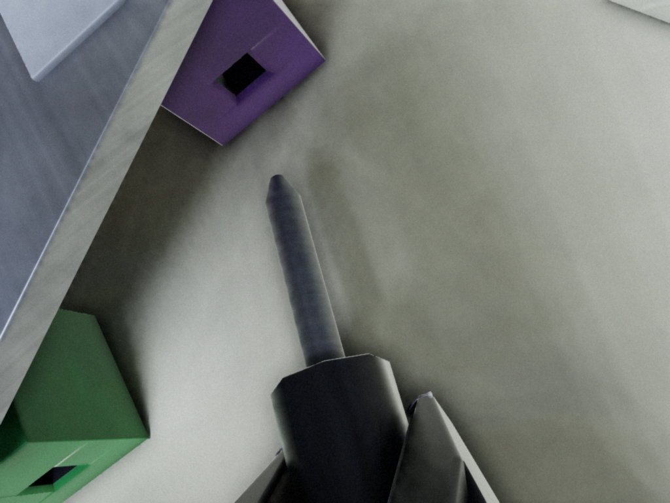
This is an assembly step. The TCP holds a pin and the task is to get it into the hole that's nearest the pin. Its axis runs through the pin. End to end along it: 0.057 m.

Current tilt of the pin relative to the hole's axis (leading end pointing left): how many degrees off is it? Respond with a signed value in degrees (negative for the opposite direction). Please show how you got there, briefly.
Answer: Leading end at [276, 176]
30 mm back along its center line: [330, 381]
If it were straight, that would be at [387, 356]
The difference has a component of 61.1 px left
At about 8.15 px/mm, that's 61.1 / 8.15 = 7.5 mm
Its tail end leans asin(7.5 / 30) = 14° that way, so its leading end points right
Answer: -14
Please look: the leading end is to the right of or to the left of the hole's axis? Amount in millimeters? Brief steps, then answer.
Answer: Leading end at [276, 176], hole at [242, 77]
Gap along the axis ≈ 17.9 mm
Pushed straight in, it lands at [221, 88]
Its miss has a component of 23.6 px left
Scale that way ≈ 6.67 px/mm
Offset = 23.6 / 6.67 = 3.5 mm
Answer: 3.5 mm left
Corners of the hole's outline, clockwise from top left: [216, 82], [247, 54], [268, 72], [238, 98]
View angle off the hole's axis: 51°
